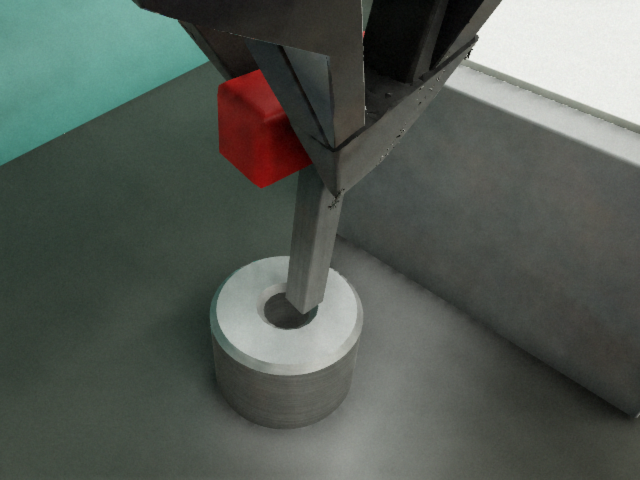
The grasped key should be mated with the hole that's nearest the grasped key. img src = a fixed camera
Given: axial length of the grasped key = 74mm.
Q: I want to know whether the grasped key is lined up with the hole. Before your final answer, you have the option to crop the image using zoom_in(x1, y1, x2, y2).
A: zoom_in(210, 200, 400, 390)
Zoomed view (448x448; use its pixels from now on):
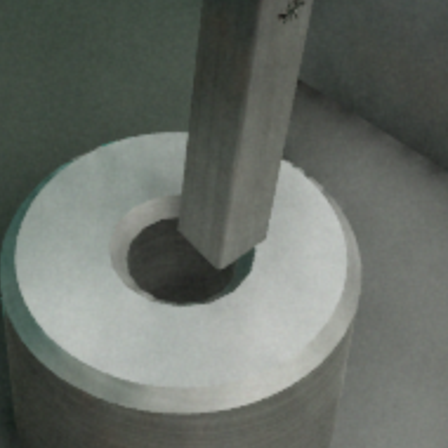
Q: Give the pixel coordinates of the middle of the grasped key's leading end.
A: [221, 234]
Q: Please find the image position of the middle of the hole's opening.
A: [182, 248]
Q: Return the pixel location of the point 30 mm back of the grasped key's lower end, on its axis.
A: [247, 62]
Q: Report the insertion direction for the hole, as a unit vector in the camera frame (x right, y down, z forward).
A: [-0.06, 0.73, 0.68]
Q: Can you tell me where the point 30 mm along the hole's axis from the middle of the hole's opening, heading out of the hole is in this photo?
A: [189, 62]
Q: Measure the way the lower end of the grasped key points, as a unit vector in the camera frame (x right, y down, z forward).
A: [-0.11, 0.66, 0.74]
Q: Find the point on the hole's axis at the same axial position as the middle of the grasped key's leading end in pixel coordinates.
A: [183, 223]
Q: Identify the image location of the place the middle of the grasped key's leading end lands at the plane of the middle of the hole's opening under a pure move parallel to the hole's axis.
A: [220, 258]
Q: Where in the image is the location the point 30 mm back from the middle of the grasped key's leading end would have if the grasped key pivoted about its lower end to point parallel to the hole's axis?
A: [234, 41]
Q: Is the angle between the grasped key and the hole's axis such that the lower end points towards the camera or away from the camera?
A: away
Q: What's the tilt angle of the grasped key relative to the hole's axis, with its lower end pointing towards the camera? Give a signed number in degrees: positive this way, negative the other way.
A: -5.6
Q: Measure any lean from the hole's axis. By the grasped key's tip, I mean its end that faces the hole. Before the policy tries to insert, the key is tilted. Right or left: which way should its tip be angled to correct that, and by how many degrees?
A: Right, 2.7 degrees
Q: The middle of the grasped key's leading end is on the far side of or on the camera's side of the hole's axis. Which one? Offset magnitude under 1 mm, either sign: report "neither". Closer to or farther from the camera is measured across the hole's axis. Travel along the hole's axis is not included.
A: camera's side
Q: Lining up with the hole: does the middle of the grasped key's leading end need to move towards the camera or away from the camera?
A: away
